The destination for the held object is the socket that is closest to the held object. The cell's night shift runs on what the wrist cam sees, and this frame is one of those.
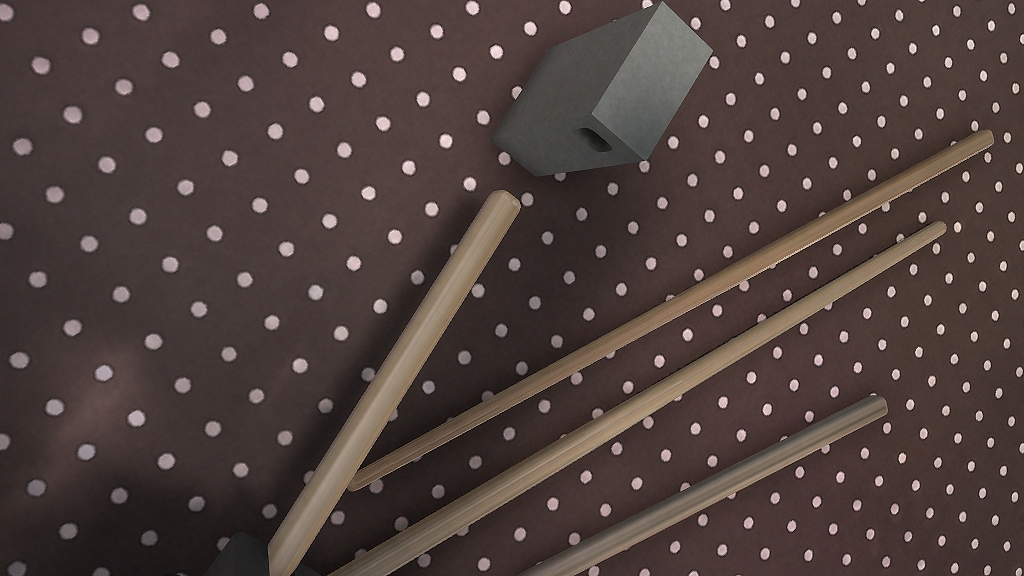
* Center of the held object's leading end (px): (509,195)
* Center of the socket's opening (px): (592,140)
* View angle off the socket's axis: 68°
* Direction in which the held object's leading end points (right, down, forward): [0.51, -0.84, 0.20]
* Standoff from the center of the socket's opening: 21.8 mm
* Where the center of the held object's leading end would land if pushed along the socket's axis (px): (560,114)
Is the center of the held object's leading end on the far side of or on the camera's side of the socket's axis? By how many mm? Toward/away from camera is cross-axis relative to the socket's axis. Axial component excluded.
2.5 mm to the camera's side
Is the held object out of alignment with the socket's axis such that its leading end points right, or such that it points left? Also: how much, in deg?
0°
